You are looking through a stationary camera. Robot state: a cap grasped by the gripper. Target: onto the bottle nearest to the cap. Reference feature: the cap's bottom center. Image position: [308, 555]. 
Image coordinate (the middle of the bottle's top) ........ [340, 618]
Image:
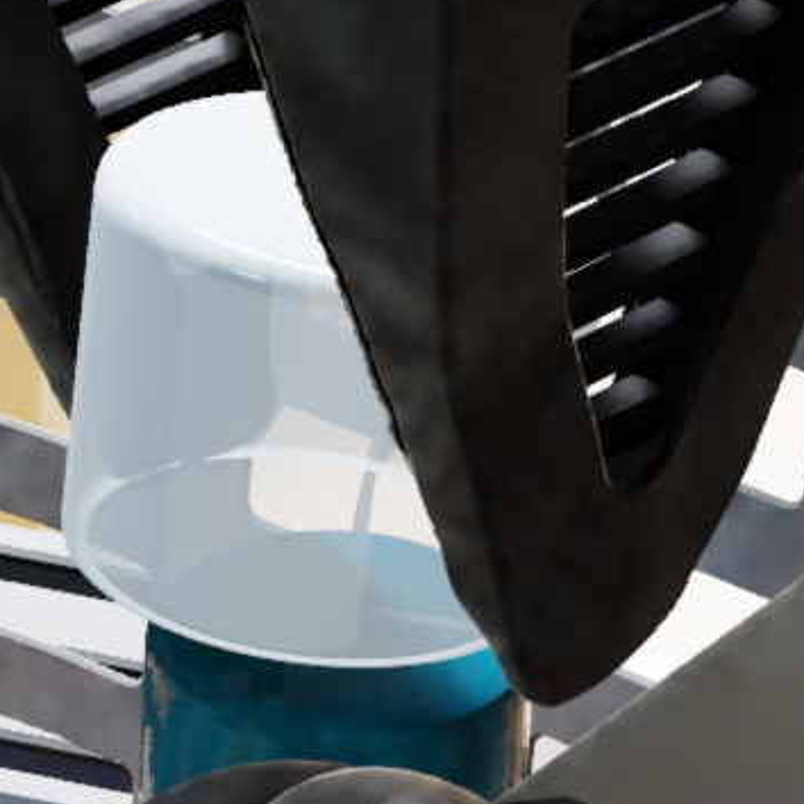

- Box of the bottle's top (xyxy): [147, 519, 533, 722]
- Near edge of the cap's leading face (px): [305, 669]
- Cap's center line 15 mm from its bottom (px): [335, 349]
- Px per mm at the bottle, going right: 15.0
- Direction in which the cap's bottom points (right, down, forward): [-0.13, 0.89, 0.43]
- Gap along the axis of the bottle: 5 mm
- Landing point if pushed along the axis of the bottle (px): [306, 619]
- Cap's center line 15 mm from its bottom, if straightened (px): [315, 357]
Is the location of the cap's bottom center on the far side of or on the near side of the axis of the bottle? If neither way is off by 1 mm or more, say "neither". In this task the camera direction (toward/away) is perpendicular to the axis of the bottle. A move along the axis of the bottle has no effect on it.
neither
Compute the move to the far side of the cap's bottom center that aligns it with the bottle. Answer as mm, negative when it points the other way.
0
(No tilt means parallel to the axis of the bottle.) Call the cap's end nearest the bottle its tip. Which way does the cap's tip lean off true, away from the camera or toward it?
Toward
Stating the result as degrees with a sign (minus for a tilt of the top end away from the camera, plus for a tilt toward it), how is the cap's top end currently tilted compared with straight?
-5°
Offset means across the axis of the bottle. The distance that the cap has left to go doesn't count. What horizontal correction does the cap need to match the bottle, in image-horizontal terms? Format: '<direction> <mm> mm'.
right 2 mm
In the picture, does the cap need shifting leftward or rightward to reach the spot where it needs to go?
It needs shifting rightward.
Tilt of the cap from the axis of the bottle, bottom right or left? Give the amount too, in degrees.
Left, 5°
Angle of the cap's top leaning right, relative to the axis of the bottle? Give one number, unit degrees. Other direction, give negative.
5
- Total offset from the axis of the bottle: 2 mm
